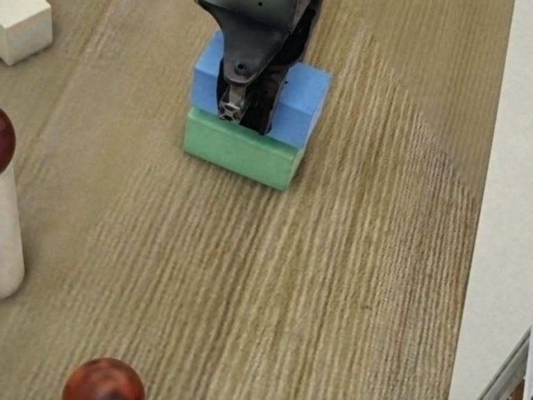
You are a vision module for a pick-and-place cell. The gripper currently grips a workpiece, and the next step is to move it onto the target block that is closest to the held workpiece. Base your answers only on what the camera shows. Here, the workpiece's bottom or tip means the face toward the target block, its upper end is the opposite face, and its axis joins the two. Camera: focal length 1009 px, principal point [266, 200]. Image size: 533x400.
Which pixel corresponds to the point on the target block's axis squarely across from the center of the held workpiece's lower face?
[252, 102]

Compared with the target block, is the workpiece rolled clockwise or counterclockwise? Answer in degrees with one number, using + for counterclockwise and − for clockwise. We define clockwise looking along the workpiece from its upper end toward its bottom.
-1

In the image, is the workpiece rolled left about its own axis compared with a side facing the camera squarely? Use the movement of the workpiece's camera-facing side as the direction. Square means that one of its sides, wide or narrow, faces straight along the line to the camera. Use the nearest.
Yes

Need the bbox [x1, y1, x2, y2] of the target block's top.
[185, 77, 313, 157]

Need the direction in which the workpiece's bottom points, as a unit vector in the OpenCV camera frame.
[-0.14, 0.57, 0.81]

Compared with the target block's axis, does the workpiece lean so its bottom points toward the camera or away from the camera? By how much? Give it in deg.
0°

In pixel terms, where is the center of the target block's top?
[249, 116]

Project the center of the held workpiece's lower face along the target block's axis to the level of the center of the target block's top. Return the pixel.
[253, 122]

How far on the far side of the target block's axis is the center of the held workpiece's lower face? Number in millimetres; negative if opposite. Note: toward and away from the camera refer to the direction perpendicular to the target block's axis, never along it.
-3.4

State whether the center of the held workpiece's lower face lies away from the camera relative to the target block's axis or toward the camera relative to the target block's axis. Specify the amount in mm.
Toward, 3.4 mm

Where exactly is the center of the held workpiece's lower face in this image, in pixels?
[256, 108]
